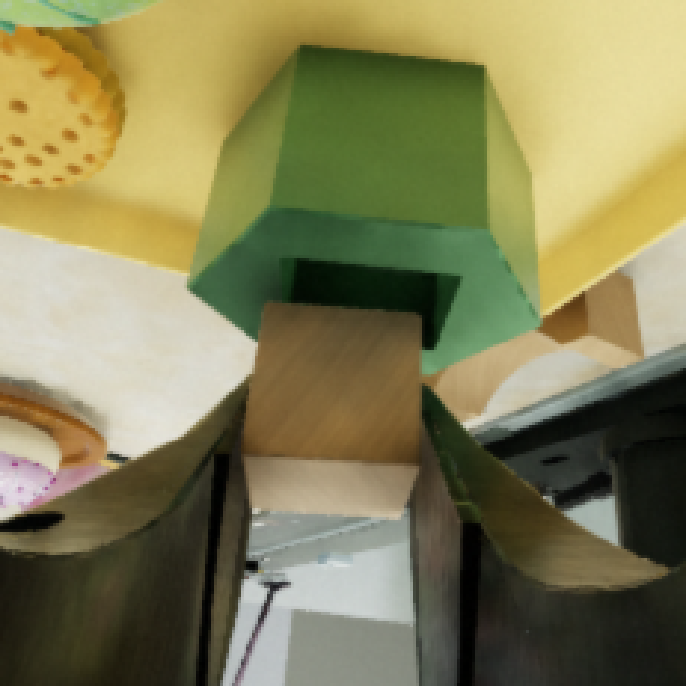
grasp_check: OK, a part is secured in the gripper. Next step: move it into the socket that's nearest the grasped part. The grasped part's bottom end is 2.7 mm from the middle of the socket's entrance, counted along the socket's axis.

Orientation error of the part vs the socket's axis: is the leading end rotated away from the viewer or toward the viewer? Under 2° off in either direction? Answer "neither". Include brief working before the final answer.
If it were straight, the part would be seen about 66° from end-on
It's seen about 61° from end-on
Its rear end leans 66 - 61 = 5° toward the viewer, so its leading end points away from the viewer
Answer: away
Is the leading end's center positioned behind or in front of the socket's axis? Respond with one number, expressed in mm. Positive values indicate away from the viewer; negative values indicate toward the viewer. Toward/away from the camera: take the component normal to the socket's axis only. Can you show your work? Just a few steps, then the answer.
Leading end at (339, 344), socket at (365, 308)
Gap along the axis ≈ 2.7 mm
Pushed straight in, it lands at (341, 331)
Its miss has a component of 25.3 px away from the viewer
Scale that way ≈ 2.25 px/mm
Offset = 25.3 / 2.25 = 11.2 mm
Answer: +11.2
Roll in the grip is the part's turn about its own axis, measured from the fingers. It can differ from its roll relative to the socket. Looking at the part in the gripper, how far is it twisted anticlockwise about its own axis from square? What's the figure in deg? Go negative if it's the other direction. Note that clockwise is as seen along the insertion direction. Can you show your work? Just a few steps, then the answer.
Across its leading end, its midline runs from (267, 338) to (411, 349)
Square in the fingers, that would run from (267, 339) to (412, 348)
So it's rolled about 1° clockwise
Answer: -1
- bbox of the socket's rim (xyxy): [280, 256, 463, 351]
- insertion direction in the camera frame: [0.07, -0.83, 0.55]
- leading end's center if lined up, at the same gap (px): (364, 321)
